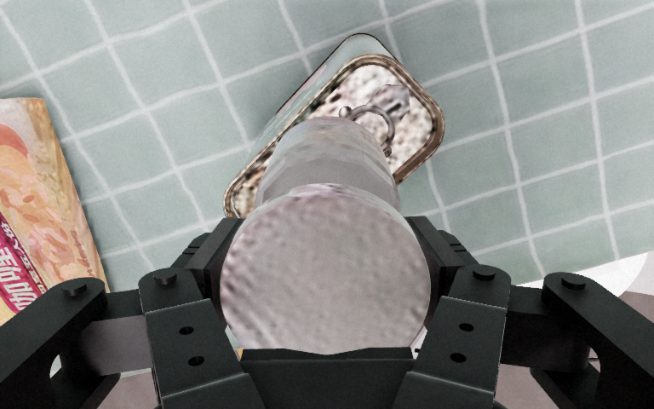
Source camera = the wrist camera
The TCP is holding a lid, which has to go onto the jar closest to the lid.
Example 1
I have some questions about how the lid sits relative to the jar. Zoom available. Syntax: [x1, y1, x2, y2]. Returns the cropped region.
[170, 69, 510, 409]
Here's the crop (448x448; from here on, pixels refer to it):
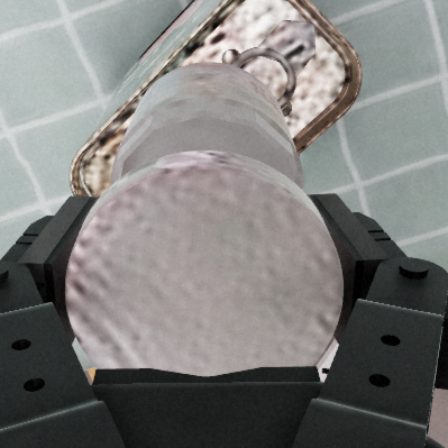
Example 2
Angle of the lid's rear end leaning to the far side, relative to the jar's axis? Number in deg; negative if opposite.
-6
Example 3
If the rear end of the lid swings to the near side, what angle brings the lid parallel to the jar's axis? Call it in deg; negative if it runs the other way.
-6
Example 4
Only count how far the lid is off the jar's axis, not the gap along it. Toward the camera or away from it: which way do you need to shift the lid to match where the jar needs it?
Toward
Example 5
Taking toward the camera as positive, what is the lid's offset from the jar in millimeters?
-2 mm
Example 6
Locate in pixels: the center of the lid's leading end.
x=204, y=273
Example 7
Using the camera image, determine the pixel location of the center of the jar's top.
x=206, y=203
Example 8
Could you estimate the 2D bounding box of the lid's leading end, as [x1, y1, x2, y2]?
[74, 149, 333, 381]
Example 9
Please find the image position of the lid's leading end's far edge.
x=200, y=381
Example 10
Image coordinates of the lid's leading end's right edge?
x=333, y=276
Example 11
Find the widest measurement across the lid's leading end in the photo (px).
259 px
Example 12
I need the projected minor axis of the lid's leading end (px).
231 px
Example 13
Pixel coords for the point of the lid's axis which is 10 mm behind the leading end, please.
x=204, y=297
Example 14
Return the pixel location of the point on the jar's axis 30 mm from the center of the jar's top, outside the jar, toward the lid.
x=204, y=271
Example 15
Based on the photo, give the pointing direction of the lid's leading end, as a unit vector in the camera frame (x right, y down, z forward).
[-0.01, -0.34, 0.94]
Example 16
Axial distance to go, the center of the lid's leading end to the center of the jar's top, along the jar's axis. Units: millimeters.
27 mm
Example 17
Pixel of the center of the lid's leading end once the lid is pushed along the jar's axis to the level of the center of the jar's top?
x=206, y=211
